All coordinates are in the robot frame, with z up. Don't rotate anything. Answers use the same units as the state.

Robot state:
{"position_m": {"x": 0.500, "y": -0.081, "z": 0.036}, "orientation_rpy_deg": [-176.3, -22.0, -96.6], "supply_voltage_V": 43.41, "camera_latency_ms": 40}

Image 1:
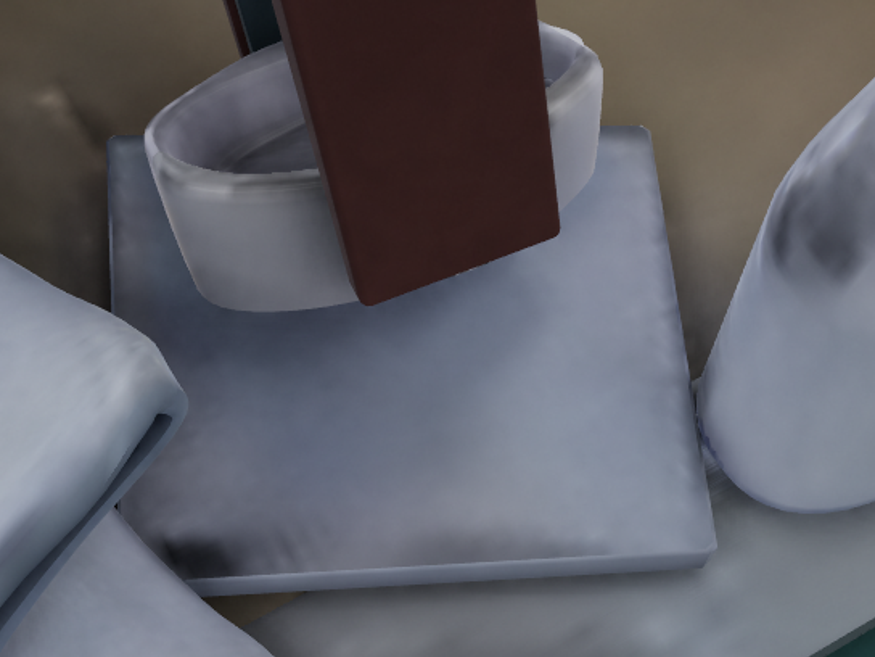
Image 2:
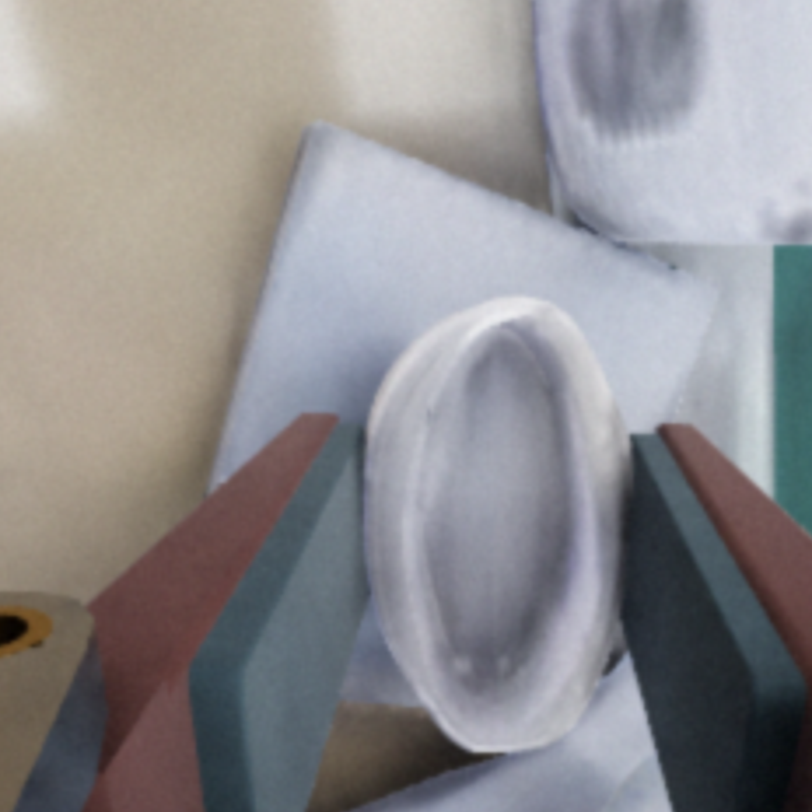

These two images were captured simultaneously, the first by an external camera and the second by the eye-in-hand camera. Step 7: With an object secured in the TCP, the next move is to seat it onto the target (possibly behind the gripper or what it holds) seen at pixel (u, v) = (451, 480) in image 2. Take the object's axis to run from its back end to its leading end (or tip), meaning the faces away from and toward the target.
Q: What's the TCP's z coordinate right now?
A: 0.036
